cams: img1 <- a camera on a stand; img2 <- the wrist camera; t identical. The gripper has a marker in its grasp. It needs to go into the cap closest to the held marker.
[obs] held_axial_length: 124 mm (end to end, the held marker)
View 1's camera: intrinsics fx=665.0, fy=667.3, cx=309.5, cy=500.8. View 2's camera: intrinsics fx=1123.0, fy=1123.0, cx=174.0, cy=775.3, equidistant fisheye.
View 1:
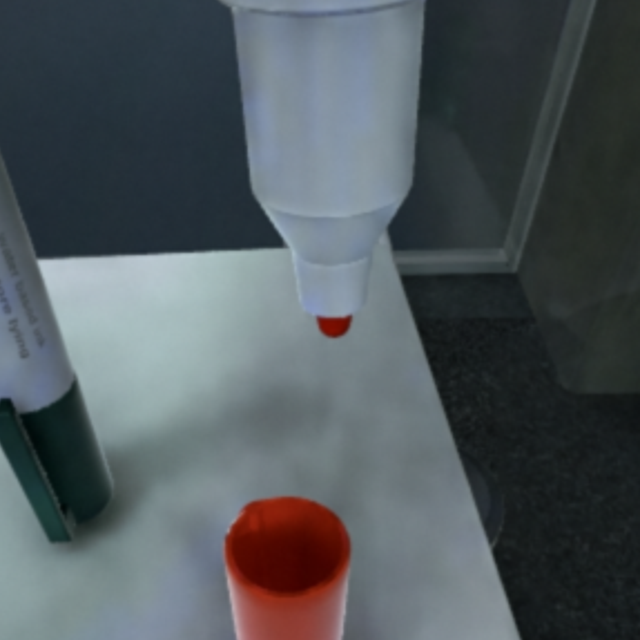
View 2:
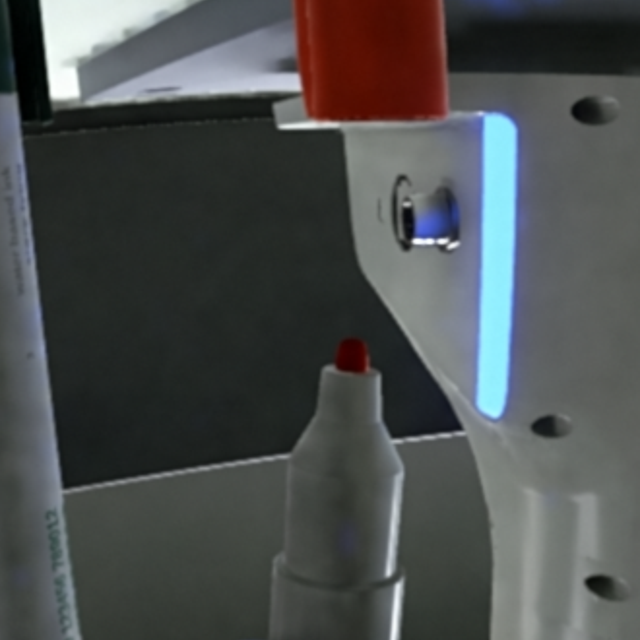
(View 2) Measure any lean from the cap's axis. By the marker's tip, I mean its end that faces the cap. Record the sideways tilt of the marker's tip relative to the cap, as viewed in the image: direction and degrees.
Right, 6°
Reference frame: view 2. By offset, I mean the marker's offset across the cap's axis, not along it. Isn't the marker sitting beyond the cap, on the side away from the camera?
No
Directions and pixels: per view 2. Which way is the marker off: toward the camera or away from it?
Toward the camera, 9.2 mm.
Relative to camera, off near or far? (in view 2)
Near
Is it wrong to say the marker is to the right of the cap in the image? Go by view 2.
Yes
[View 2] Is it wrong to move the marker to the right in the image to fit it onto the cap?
No
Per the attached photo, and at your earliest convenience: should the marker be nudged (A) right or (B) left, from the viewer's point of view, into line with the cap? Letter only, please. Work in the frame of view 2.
A
